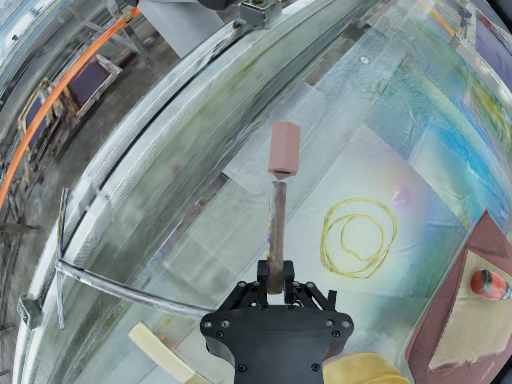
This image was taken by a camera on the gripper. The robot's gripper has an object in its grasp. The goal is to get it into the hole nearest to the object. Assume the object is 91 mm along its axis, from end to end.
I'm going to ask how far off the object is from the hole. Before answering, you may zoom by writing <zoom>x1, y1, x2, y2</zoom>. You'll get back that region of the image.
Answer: <zoom>230, 150, 330, 250</zoom>
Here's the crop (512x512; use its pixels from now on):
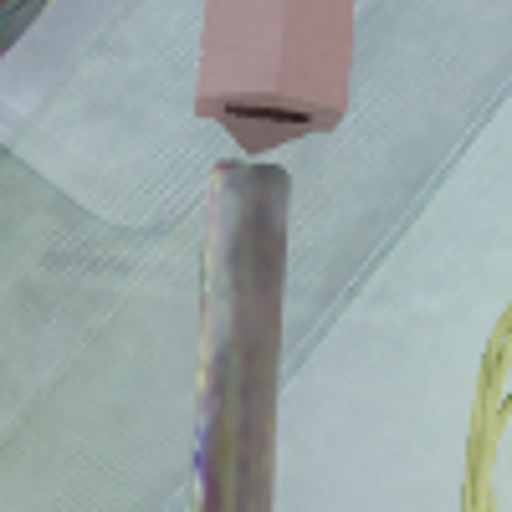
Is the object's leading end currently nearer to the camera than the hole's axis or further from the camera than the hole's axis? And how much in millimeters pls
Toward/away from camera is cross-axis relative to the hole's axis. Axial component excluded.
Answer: Can't tell exactly from this view: probably between 8.0 mm nearer and 6.0 mm further. A closer look or another angle would help.
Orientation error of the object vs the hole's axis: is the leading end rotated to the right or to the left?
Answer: Left
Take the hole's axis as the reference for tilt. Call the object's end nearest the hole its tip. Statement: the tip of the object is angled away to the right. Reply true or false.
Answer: false
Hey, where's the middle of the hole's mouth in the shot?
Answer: (268, 113)
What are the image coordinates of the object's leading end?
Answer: (249, 163)
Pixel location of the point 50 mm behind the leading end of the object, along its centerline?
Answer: (238, 486)
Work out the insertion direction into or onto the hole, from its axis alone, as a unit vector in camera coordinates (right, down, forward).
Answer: [0.11, -0.98, 0.14]
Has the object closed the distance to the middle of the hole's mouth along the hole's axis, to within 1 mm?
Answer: No
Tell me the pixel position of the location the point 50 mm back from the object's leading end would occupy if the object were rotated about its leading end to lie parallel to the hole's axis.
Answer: (214, 485)
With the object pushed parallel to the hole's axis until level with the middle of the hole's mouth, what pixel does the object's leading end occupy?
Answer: (253, 116)
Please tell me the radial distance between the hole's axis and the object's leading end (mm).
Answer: 3.1 mm
